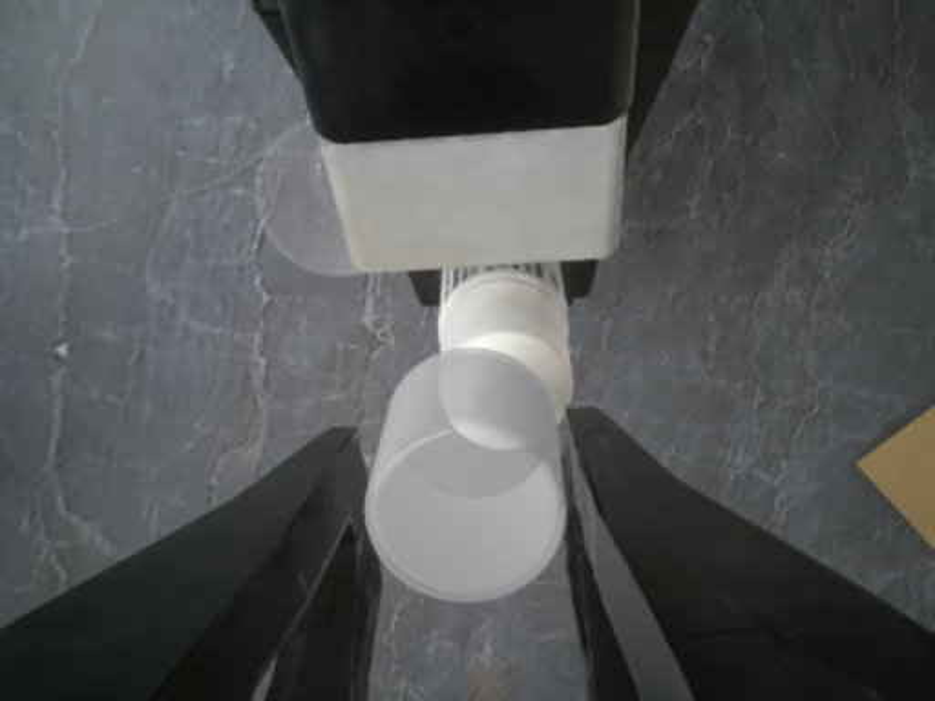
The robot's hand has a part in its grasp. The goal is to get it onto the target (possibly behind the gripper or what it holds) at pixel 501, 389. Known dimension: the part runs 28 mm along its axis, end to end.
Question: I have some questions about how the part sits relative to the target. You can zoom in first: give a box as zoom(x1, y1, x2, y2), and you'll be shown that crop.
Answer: zoom(290, 260, 610, 580)
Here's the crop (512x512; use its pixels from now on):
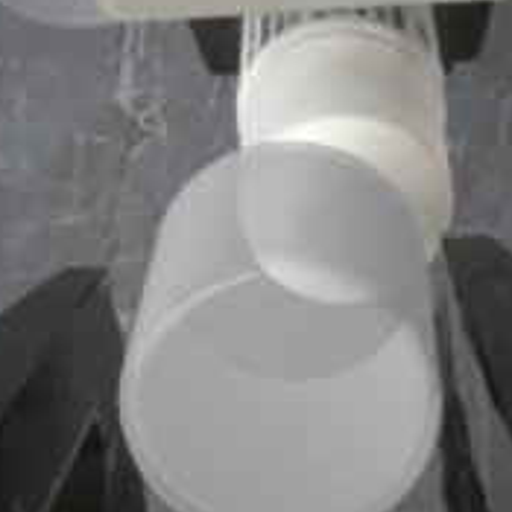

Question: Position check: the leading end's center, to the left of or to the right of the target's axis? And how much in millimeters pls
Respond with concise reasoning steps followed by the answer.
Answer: Leading end at [290, 267], target at [338, 207]
Gap along the axis ≈ 18.0 mm
Pushed straight on, it lands at [295, 195]
Its miss has a component of 43.0 px to the left
Scale that way ≈ 9.54 px/mm
Offset = 43.0 / 9.54 = 4.5 mm
Final answer: 4.5 mm left

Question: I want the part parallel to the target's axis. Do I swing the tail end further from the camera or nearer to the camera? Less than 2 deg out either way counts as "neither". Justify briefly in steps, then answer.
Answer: If it were straight, the part would be seen about 25° from end-on
It's seen about 24° from end-on
Its tail end leans 25 - 24 = 1° nearer to the camera, so its leading end points further from the camera
Final answer: neither

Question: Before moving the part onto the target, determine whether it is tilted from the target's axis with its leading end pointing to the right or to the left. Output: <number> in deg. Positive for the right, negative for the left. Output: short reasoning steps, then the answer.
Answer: Leading end at [290, 267]
20 mm back along its center line: [282, 367]
If it were straight, that would be at [282, 368]
The difference has a component of 0.6 px to the right
At about 12.19 px/mm, that's 0.6 / 12.19 = 0.0 mm
Its tail end leans asin(0.0 / 20) = 0° that way
Final answer: 0

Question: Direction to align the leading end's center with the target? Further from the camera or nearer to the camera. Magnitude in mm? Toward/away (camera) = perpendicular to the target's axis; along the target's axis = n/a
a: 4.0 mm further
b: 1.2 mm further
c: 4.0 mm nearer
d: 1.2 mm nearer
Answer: b
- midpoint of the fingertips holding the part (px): [281, 326]
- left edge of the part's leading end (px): [155, 261]
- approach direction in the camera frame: [0.04, -0.35, 0.94]
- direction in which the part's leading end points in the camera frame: [0.03, -0.34, 0.94]
